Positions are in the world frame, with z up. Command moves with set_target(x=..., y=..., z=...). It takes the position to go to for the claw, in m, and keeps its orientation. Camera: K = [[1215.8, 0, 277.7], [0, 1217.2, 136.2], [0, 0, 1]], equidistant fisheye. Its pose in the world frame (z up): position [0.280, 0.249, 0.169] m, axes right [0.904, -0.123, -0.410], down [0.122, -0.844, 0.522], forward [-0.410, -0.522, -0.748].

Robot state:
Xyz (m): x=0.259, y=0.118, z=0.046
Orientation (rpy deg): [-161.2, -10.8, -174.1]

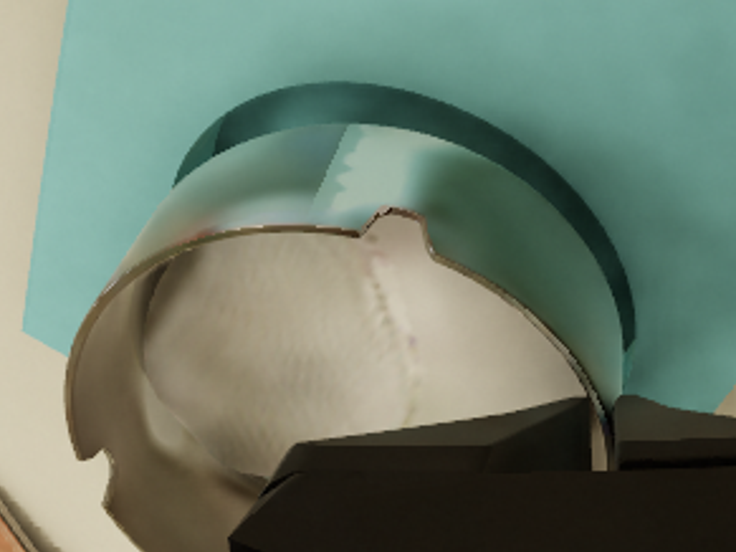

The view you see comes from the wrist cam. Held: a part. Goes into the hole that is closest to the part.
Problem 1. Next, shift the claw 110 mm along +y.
set_target(x=0.259, y=0.228, z=0.046)
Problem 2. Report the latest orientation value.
[-161.2, -10.8, -174.1]
